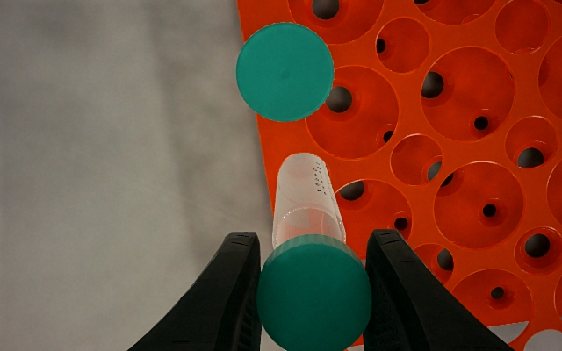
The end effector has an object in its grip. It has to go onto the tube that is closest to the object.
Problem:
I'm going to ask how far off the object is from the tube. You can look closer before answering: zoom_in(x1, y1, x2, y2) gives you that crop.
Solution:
zoom_in(200, 140, 410, 350)
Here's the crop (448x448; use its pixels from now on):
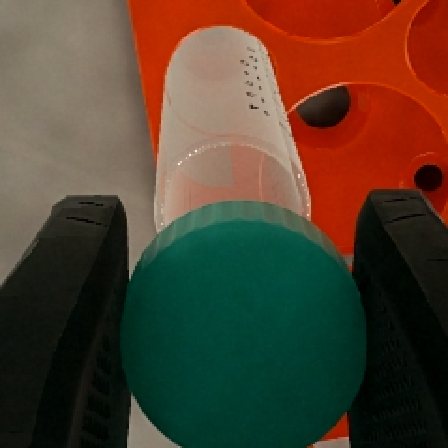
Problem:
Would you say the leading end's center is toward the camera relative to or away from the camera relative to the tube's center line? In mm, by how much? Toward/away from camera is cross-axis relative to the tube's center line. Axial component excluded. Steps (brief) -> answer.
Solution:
Leading end at (241,315), tube at (232,211)
Gap along the axis ≈ 19.4 mm
Pushed straight on, it lands at (233,244)
Its miss has a component of 33.6 px away from the camera
Scale that way ≈ 9.03 px/mm
Offset = 33.6 / 9.03 = 3.7 mm
So: away, 3.7 mm
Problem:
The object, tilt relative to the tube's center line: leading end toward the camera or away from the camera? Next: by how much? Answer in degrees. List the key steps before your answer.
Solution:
Leading end at (241,315)
10 mm back along its center line: (243,343)
If it were straight, that would be at (246,360)
The difference has a component of 16.7 px toward the camera
At about 11.12 px/mm, that's 16.7 / 11.12 = 1.5 mm
Its back end leans asin(1.5 / 10) = 9° that way, so its leading end points away from the camera
So: away, 9°
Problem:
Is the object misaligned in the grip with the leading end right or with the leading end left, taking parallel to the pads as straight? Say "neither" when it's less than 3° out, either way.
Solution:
neither
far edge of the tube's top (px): (240,286)
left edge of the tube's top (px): (153,219)
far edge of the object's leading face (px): (254,430)
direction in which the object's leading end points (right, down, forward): [0.03, -0.06, 1.00]
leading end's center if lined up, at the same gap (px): (239,276)
